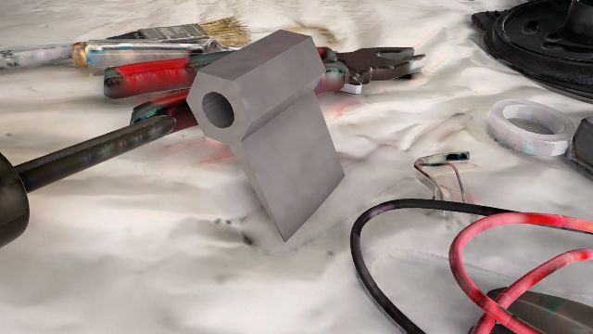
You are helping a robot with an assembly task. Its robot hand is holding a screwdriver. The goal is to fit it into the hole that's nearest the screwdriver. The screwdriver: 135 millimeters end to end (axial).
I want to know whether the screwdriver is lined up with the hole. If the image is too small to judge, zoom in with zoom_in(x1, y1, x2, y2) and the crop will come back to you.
zoom_in(80, 40, 260, 220)
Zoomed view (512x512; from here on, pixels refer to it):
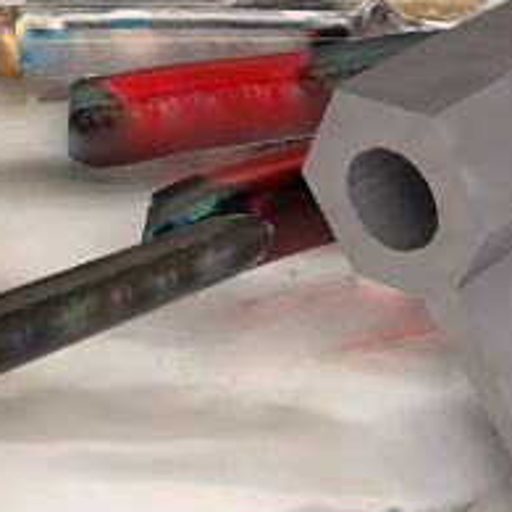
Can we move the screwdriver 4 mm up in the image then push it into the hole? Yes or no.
No. That move goes the wrong way. Tilt the screwdriver's tail end 6 deg down in the image and 9 deg away from the camera, pivoting on its leading end. Shift the screwdriver 4 mm down in the image. Then guide it straight in.
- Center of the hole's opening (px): (391, 200)
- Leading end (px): (268, 230)
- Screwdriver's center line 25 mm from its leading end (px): (65, 308)
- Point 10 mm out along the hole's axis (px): (329, 239)
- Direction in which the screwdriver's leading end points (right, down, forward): [0.47, -0.34, 0.82]
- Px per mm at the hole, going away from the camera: 6.2
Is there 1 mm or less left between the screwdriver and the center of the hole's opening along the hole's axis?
No
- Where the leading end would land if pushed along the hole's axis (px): (373, 168)
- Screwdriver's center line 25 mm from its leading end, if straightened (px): (62, 350)
